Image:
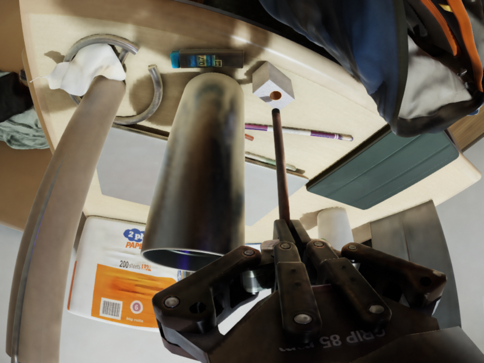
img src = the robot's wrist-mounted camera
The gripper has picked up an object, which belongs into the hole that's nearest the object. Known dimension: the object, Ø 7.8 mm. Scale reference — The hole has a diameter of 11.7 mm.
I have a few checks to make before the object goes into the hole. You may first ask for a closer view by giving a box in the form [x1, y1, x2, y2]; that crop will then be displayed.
[230, 60, 330, 160]
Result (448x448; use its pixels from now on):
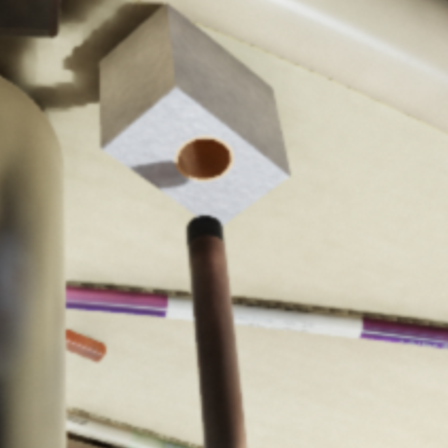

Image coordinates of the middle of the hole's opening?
(204, 159)

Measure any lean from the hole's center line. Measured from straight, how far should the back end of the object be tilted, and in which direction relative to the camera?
3°, toward the camera

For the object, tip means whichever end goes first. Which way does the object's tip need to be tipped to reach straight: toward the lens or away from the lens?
Away from the lens, by 3°.

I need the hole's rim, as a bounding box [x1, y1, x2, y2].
[178, 138, 231, 179]

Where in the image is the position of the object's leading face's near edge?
(202, 212)

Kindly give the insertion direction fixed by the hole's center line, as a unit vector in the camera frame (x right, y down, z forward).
[0.03, -0.85, 0.52]

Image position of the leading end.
(203, 225)

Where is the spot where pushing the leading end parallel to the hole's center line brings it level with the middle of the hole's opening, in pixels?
(198, 172)

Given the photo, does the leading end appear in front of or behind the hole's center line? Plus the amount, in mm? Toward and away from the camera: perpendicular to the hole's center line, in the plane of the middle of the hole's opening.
Behind, 4 mm

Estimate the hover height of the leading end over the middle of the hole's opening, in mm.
18 mm

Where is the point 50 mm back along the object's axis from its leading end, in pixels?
(222, 418)

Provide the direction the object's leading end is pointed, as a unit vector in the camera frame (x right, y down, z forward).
[0.01, -0.88, 0.47]

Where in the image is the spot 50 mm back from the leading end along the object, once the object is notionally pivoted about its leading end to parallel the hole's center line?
(220, 409)
